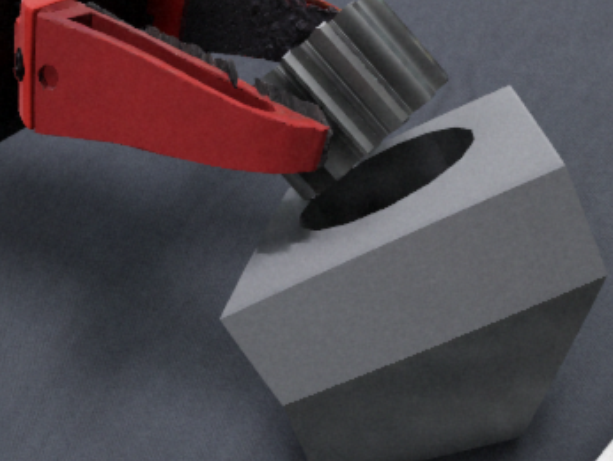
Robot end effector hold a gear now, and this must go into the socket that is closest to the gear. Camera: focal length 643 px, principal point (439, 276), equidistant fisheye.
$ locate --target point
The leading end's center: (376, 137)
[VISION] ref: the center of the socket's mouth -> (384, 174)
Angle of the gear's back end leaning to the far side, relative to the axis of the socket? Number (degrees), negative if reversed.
7.5
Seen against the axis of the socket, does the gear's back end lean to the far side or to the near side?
far side
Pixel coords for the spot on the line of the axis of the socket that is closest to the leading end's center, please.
(366, 141)
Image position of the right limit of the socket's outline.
(471, 130)
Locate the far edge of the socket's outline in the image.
(374, 154)
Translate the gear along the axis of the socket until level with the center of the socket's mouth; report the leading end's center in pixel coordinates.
(394, 171)
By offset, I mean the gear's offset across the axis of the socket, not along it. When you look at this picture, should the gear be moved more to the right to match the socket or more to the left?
left
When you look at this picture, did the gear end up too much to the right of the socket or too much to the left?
right
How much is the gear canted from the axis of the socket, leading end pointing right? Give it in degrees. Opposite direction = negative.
13.4
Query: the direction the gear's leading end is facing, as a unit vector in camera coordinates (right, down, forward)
[0.64, 0.71, 0.30]
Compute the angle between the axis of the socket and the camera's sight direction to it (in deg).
74.8°
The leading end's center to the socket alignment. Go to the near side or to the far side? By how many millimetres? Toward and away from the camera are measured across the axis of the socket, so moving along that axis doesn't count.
far side, 1.5 mm
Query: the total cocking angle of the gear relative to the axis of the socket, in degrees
15.3°
